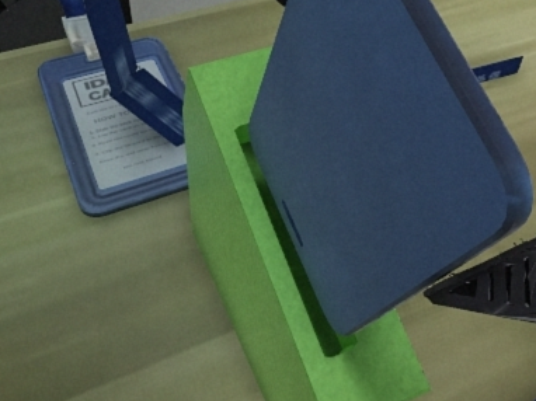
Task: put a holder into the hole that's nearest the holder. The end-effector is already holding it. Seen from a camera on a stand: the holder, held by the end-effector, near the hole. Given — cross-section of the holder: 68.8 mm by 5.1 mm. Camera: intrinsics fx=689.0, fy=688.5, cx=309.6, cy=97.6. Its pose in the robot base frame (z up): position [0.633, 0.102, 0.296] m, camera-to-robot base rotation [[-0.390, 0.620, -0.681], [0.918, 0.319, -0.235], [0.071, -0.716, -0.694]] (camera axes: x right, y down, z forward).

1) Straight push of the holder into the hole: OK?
Yes. It's lined up and straight, so slide it straight in.

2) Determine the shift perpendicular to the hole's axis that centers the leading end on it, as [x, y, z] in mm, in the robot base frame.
[0.2, -0.1, 0.0]

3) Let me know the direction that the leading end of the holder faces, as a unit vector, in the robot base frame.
[-0.21, -0.25, -0.95]

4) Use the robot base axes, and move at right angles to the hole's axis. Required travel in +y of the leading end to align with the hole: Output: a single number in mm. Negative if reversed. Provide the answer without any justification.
-0.1

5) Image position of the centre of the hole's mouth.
(292, 230)

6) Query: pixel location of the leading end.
(294, 228)

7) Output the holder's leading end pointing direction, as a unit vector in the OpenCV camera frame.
[-0.21, 0.47, 0.86]

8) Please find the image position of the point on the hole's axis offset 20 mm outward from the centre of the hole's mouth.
(307, 210)

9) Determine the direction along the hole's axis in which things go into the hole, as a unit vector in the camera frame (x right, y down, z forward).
[-0.22, 0.45, 0.87]

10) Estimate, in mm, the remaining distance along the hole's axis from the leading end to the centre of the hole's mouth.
1.9 mm

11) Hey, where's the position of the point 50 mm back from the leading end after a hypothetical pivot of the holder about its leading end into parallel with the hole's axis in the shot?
(336, 168)

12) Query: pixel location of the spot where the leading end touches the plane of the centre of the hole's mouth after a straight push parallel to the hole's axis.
(293, 230)
